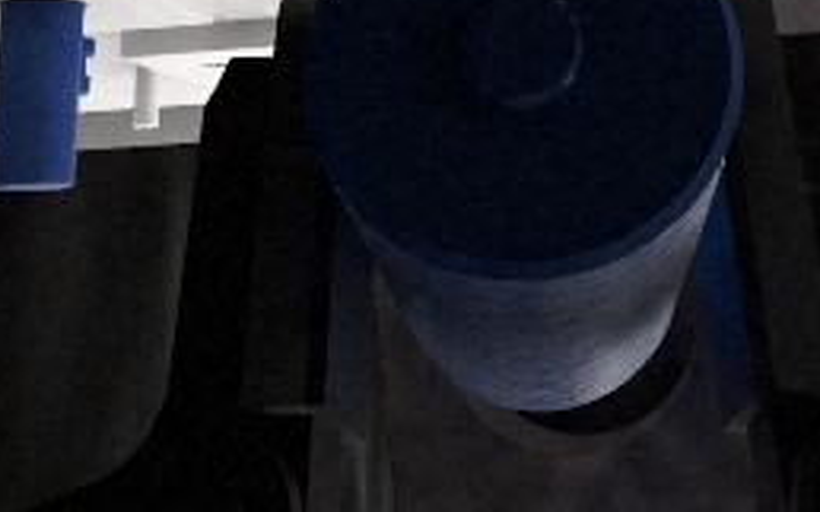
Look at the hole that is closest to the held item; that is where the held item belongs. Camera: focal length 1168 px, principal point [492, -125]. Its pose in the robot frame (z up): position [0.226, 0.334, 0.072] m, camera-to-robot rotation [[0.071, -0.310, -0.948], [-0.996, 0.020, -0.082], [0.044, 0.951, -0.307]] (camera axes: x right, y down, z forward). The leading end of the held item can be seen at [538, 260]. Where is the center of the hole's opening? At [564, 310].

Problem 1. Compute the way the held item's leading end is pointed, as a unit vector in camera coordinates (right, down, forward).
[0.05, 0.54, 0.84]
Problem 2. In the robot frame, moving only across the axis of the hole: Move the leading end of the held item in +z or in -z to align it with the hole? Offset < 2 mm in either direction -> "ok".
+z
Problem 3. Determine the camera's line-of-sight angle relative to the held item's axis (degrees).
14°
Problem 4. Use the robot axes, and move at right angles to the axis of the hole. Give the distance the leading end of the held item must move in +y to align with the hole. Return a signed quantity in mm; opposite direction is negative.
-1.0
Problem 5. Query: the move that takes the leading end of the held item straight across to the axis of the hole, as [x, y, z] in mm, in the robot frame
[0.3, -1.0, 6.4]
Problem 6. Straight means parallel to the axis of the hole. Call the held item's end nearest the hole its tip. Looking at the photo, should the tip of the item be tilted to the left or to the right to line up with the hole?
To the right.
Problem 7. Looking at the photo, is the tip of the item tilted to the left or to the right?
To the left.
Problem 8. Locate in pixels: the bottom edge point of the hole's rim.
[567, 456]
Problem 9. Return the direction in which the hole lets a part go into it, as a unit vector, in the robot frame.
[-0.97, -0.24, 0.00]
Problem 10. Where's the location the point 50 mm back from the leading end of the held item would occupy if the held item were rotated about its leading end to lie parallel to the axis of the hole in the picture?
[452, 268]
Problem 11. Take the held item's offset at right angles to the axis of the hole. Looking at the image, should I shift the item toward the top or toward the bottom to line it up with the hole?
Shift it toward the bottom of the image.
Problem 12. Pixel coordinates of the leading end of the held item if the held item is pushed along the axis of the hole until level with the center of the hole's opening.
[553, 258]
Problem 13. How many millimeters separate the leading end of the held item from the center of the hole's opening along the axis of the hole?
Hard to tell when looking along the axis: roughly 13 to 30 mm. A look from the side would settle it.
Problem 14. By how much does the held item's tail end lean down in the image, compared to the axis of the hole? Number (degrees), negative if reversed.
-15
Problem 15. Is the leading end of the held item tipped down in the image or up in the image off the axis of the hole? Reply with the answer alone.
down
